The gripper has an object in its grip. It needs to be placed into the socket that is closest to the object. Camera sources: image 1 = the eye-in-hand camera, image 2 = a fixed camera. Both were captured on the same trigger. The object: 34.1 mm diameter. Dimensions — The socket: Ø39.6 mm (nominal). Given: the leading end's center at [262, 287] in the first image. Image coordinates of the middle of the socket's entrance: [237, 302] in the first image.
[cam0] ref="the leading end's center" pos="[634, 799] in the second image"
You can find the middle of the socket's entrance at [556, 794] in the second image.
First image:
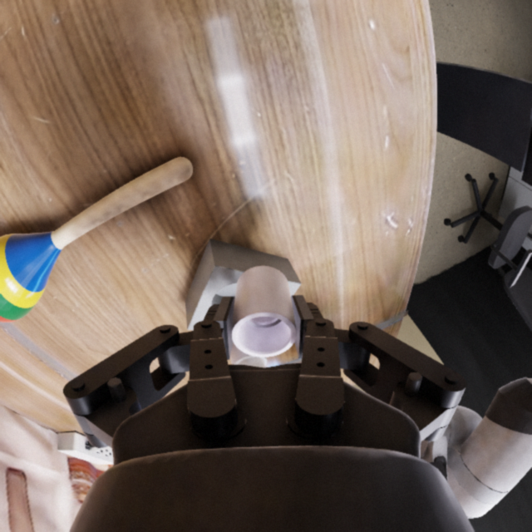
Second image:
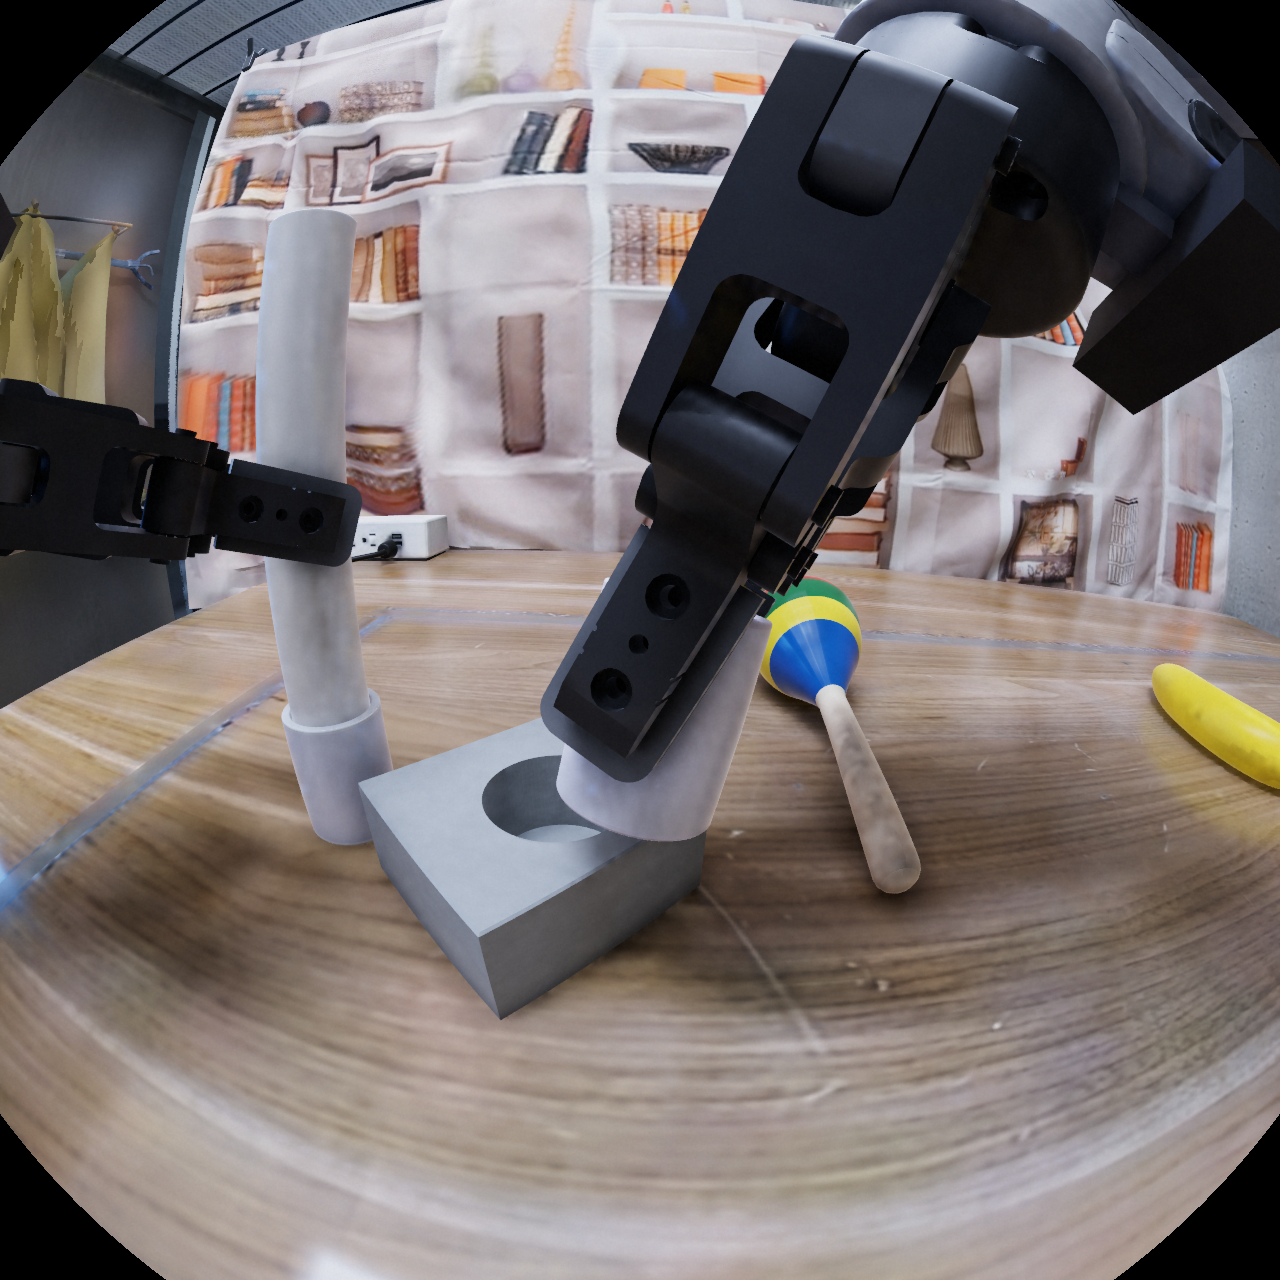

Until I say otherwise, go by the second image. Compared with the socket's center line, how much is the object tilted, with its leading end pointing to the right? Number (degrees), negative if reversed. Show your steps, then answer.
Leading end at [634, 799]
10 mm back along its center line: [646, 757]
If it were straight, that would be at [635, 760]
The difference has a component of 11.3 px to the right
At about 4.86 px/mm, that's 11.3 / 4.86 = 2.3 mm
Its back end leans asin(2.3 / 10) = 13° that way, so its leading end points to the left
Answer: -13
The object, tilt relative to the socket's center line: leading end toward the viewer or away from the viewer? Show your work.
Leading end at [634, 799]
10 mm back along its center line: [646, 757]
If it were straight, that would be at [635, 760]
The difference has a component of 4.0 px away from the viewer
At about 2.59 px/mm, that's 4.0 / 2.59 = 1.5 mm
Its back end leans asin(1.5 / 10) = 9° that way, so its leading end points toward the viewer
Answer: Toward
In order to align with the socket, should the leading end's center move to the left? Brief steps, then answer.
Leading end at [634, 799], socket at [556, 794]
Gap along the axis ≈ 15.6 mm
Pushed straight in, it lands at [632, 853]
Its miss has a component of 74.5 px to the right
Scale that way ≈ 4.09 px/mm
Offset = 74.5 / 4.09 = 18.2 mm
Answer: Yes
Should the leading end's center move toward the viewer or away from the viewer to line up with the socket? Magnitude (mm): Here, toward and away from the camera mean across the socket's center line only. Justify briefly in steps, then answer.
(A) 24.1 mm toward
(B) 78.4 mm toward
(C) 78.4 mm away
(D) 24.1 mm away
The second image: leading end at [634, 799], socket at [556, 794]
The first image: leading end at [262, 287], socket at [237, 302]
Let g be the gap along the axis, d the offset away from the second image's camera, and s the offset to the right in the second image
s ≈ 18.2 mm
In the second image it looks -2.1 mm out along the axis: 0.81 g + 0.58 d - 0.04 s = -2.1
In the first image it looks 17.9 mm across the axis (right is positive): -0.96 d - 0.29 s = 17.9
Solving: g = 15.6 mm, d = -24.1 mm
Answer: D
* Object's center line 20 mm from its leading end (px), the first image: [263, 307]
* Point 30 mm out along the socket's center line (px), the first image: [246, 334]
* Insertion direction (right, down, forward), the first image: [-0.26, -0.62, 0.74]
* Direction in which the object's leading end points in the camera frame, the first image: [-0.03, -0.51, 0.86]
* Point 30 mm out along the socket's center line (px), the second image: [551, 691]
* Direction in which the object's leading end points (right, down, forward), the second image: [-0.25, 0.96, 0.15]
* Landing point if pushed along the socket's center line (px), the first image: [256, 272]
